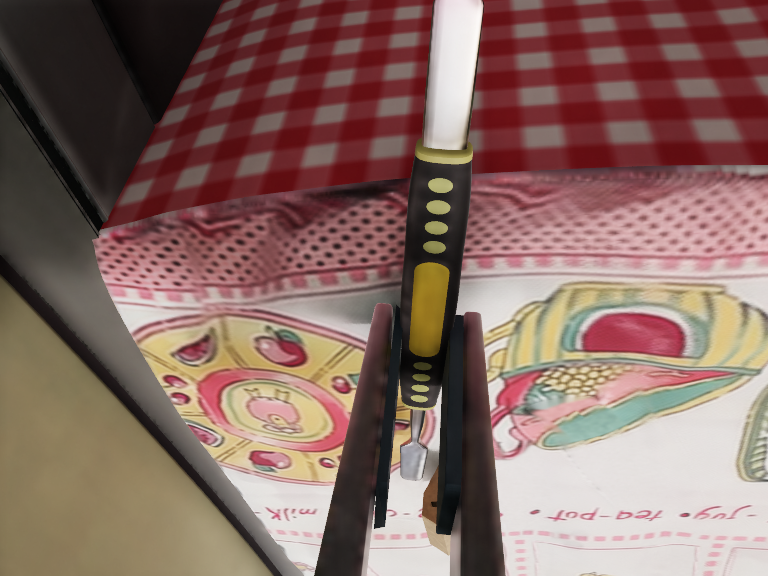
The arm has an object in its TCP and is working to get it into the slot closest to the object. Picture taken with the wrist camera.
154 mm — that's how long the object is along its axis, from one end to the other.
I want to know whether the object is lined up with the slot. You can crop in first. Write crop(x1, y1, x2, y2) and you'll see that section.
crop(350, 420, 470, 540)
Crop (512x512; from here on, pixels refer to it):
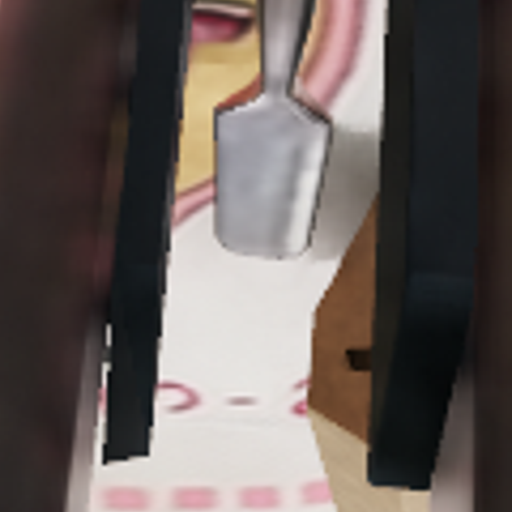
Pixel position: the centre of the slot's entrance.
[395, 361]
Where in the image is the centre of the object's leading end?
[260, 256]
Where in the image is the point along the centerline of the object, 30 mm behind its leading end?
[281, 49]
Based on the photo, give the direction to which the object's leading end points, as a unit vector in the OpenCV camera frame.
[-0.02, 0.68, 0.73]
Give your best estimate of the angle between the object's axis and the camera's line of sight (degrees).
27°
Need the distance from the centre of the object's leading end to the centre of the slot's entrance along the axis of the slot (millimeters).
12 mm
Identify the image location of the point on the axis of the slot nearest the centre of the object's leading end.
[378, 290]
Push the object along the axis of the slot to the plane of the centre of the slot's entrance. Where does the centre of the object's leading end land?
[281, 327]
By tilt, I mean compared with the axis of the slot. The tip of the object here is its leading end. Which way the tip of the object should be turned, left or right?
It should be turned to the right.
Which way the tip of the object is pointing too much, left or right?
It points too much to the left.
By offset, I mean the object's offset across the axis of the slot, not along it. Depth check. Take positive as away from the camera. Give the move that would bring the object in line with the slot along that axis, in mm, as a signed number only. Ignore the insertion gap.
-5
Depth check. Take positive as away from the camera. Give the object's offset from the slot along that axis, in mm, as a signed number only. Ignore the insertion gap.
+5
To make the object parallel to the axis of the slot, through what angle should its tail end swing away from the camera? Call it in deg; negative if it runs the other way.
3
